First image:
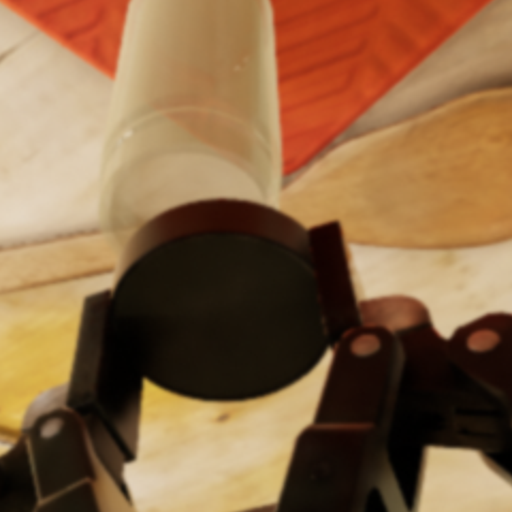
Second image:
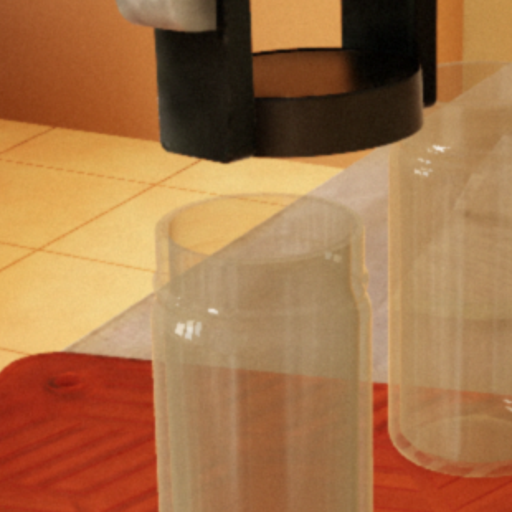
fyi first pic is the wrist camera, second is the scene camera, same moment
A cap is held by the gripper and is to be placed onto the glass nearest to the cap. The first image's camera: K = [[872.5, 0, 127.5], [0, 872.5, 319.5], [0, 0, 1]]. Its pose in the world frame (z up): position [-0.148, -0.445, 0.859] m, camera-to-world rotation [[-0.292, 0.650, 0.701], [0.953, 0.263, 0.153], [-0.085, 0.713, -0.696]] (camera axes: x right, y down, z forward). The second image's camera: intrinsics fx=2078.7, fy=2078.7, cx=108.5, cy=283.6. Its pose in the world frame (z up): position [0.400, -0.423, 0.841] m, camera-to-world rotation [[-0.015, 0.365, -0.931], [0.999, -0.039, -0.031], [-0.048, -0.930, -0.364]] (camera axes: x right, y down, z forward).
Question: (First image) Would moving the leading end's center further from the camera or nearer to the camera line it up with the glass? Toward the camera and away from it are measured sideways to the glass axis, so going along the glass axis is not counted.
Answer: nearer
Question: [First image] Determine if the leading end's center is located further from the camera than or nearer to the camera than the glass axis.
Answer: further
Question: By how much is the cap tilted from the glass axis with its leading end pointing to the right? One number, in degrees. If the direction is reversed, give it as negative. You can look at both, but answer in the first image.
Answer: 0.2
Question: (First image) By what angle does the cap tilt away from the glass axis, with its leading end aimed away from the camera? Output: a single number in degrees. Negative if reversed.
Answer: 4.5
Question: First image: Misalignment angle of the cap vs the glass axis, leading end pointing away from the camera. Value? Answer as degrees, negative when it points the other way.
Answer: 4.5
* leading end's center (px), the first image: (221, 289)
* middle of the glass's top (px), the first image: (187, 219)
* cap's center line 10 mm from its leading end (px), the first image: (220, 317)
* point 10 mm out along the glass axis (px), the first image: (186, 245)
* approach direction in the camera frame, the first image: [0.09, -0.71, 0.70]
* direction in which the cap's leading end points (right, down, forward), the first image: [0.09, -0.66, 0.75]
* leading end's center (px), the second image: (301, 128)
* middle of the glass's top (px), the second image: (259, 226)
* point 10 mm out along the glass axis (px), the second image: (258, 181)
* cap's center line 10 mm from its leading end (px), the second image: (299, 81)
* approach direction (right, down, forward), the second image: [0.05, 0.93, 0.36]
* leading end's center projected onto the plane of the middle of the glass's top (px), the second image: (303, 224)
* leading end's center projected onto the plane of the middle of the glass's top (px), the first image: (222, 230)
